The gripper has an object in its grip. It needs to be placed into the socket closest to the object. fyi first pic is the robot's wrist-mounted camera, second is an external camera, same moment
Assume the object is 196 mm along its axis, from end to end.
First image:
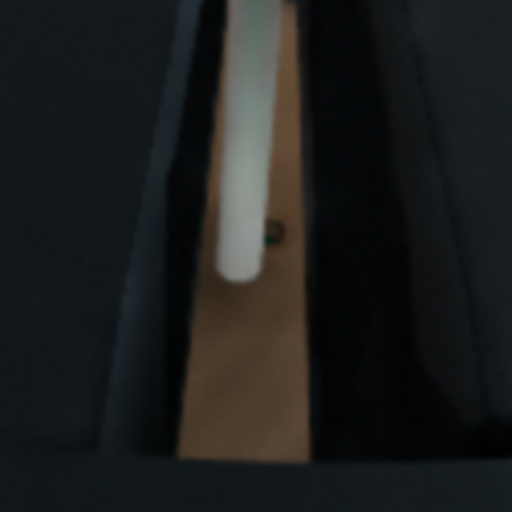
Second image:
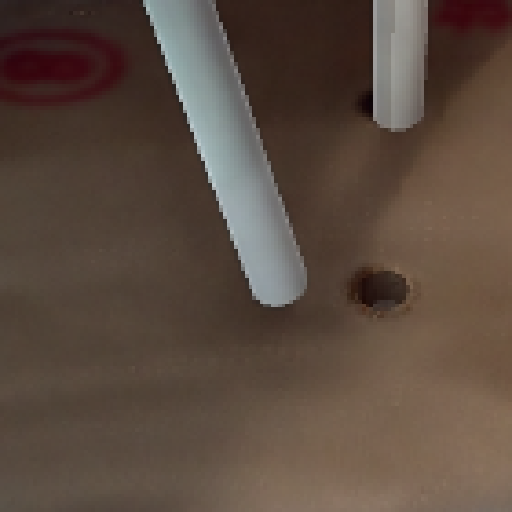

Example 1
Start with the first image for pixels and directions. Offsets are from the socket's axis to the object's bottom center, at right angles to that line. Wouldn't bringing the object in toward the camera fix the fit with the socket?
No

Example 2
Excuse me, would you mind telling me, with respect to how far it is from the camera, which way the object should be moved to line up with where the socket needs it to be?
Farther from the camera

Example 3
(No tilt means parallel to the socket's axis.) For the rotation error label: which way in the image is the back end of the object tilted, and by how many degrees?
Left, 5°

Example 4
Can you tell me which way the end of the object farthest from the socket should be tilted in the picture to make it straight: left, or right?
Right

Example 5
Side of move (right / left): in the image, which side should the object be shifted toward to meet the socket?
Right

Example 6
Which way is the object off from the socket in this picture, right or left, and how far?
Left, 1.8 mm

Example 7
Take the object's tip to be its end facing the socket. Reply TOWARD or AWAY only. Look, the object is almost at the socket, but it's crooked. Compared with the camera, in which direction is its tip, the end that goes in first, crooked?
AWAY
